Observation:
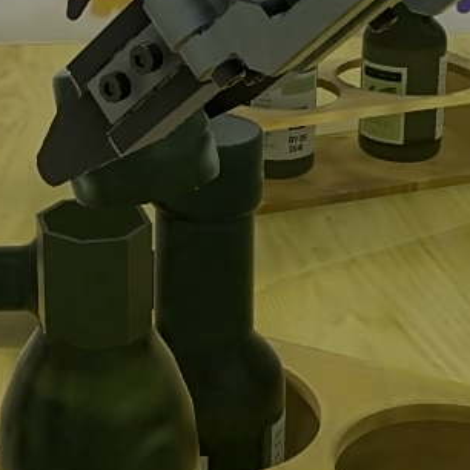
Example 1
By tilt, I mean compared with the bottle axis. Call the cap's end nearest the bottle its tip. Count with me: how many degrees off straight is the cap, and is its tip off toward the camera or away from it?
10 degrees, toward the camera.
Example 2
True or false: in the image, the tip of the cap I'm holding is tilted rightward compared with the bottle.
True
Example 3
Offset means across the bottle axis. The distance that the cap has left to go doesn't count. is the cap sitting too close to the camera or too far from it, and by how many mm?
too close to the camera, 9.4 mm
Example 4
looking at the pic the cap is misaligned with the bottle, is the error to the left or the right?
to the right
